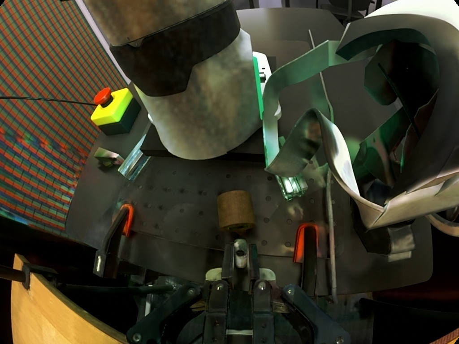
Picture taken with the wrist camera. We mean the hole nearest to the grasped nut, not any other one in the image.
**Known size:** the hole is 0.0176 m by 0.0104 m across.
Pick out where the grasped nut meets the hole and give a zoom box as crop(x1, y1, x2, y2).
crop(200, 210, 300, 310)
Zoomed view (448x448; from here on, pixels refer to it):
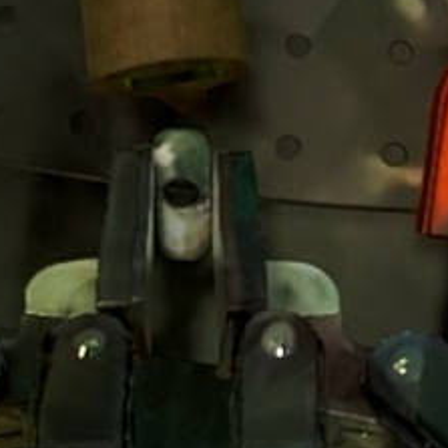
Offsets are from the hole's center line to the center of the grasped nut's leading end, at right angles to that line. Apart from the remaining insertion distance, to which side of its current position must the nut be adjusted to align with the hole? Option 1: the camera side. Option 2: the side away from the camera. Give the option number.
1
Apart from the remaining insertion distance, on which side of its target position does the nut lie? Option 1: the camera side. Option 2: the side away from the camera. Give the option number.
2
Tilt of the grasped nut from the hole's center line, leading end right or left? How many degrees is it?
6° right
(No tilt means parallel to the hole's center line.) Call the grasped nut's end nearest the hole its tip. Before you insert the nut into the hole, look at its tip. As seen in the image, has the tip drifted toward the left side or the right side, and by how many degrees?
The right side, 6 degrees
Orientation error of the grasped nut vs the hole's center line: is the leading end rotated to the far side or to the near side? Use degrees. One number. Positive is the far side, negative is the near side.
-2
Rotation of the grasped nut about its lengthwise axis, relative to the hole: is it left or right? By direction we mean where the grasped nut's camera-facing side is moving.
right
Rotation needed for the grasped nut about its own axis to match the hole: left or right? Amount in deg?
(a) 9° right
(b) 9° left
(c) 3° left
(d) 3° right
b
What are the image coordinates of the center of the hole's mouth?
[171, 78]
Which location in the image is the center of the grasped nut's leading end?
[180, 129]
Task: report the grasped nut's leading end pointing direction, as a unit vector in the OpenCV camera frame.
[-0.01, -0.89, 0.45]
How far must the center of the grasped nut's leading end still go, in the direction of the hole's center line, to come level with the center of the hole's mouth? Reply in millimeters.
9.7 mm
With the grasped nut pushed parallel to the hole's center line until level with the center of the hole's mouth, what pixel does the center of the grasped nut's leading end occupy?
[174, 82]
